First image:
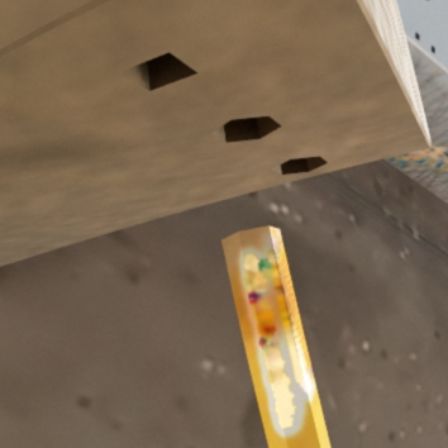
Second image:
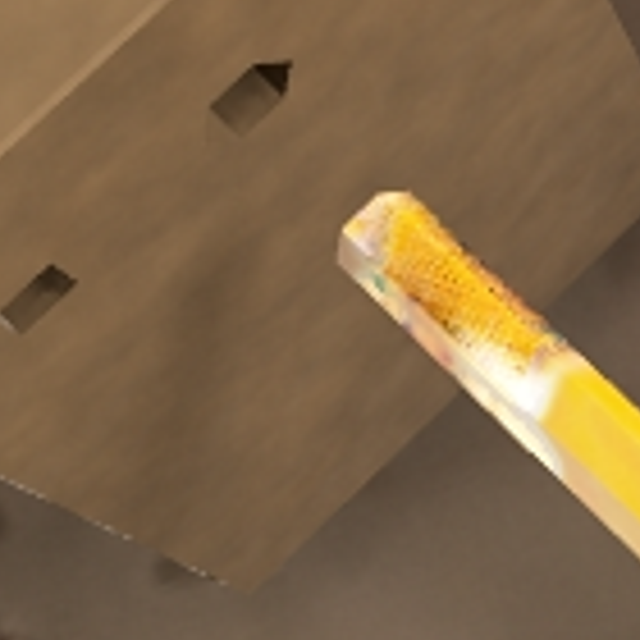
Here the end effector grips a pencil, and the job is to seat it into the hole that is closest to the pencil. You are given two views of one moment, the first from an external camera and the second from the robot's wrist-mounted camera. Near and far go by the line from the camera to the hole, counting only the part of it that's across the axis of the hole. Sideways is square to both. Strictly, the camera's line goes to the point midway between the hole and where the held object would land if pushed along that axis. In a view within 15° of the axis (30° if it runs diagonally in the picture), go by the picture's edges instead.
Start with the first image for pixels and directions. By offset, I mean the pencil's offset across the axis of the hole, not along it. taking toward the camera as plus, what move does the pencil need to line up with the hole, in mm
+1 mm

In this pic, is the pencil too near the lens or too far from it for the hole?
Too far

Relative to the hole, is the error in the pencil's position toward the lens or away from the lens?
Away from the lens

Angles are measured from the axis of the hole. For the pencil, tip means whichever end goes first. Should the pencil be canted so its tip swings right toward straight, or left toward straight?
Right

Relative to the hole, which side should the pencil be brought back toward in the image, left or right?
Right
